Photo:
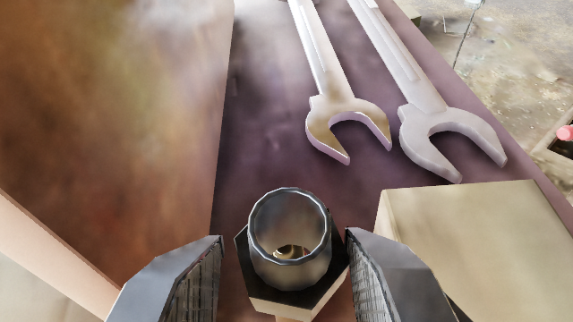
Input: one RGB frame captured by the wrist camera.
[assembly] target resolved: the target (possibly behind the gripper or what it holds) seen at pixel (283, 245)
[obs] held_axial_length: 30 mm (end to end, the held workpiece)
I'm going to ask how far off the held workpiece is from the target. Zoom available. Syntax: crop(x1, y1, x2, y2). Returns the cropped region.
crop(170, 102, 390, 322)
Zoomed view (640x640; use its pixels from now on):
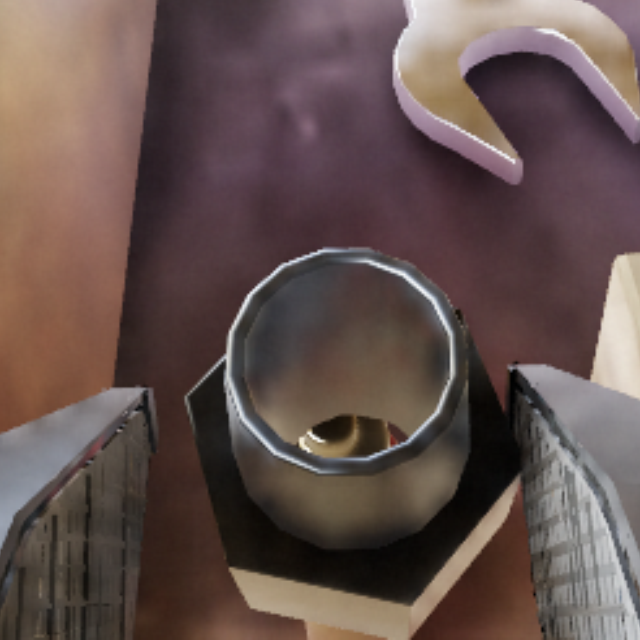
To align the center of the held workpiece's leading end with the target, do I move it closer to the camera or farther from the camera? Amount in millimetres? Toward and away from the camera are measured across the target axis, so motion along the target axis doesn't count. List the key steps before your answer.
Lower end at [355, 490], target at [328, 418]
Gap along the axis ≈ 2.9 mm
Pushed straight on, it lands at [356, 506]
Its miss has a component of 91.3 px closer to the camera
Scale that way ≈ 10.23 px/mm
Offset = 91.3 / 10.23 = 8.9 mm
Answer: 8.9 mm farther
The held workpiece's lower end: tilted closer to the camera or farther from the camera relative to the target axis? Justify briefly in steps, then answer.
If it were straight, the held workpiece would be seen about 28° from end-on
It's seen about 15° from end-on
Its back end leans 28 - 15 = 13° closer to the camera, so its lower end points farther from the camera
Answer: Farther
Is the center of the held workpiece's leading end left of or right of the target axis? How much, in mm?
1.7 mm right
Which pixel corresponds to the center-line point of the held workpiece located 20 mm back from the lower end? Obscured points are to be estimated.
[349, 409]
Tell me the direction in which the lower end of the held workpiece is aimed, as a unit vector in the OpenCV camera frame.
[0.03, 0.52, 0.85]
